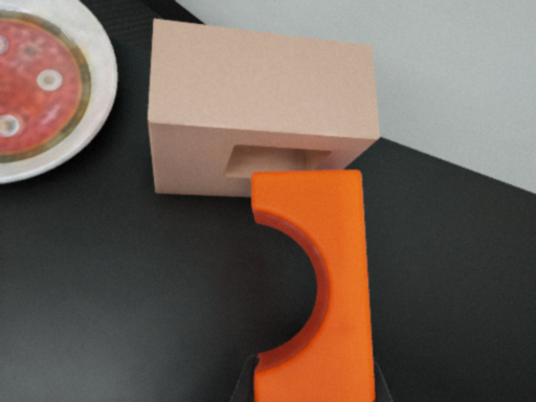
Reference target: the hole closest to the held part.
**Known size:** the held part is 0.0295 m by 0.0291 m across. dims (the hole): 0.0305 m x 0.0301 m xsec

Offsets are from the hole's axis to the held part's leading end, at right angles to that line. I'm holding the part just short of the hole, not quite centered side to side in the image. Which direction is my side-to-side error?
Rightward.

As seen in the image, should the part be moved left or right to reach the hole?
Left

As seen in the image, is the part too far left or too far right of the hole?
Too far right

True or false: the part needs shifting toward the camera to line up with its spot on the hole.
False

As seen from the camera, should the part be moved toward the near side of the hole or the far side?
far

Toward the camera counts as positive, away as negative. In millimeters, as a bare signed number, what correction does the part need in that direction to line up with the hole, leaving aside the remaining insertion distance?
-13.2

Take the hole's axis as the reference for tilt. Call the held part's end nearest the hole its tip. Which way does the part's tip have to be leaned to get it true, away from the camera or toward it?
Away
